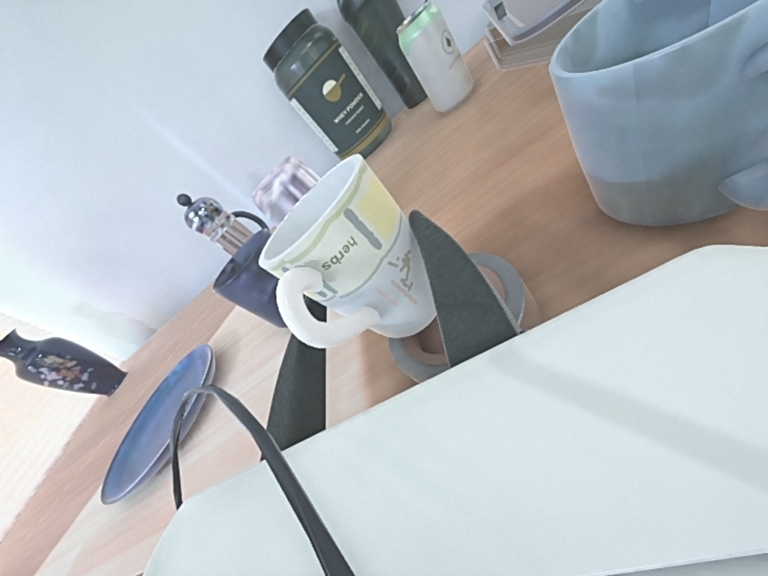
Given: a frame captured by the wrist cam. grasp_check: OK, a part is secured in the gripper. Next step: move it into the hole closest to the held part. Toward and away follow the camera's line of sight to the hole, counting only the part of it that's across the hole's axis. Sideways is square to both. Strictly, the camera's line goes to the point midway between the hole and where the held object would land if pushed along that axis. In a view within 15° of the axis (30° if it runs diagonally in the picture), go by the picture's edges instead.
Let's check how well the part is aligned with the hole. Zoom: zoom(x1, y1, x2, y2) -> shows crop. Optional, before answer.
zoom(310, 160, 580, 430)
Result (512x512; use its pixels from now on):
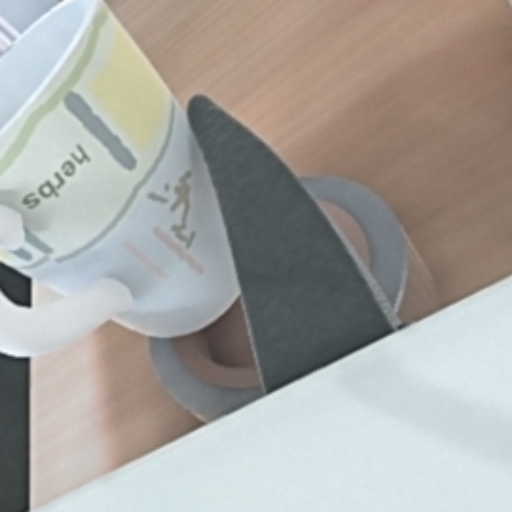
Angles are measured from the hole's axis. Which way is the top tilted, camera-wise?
Away from the camera.
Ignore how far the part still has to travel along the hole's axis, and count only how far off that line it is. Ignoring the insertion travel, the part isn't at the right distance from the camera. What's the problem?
It's too far from the camera.
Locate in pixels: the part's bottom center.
(195, 276)
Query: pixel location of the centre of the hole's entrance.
(258, 284)
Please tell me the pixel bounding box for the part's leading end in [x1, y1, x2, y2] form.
[142, 220, 256, 338]
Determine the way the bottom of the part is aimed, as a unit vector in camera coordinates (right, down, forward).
[0.64, 0.57, 0.51]
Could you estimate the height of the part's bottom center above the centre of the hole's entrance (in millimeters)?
4.4
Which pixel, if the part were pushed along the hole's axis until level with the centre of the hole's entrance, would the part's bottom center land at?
(202, 283)
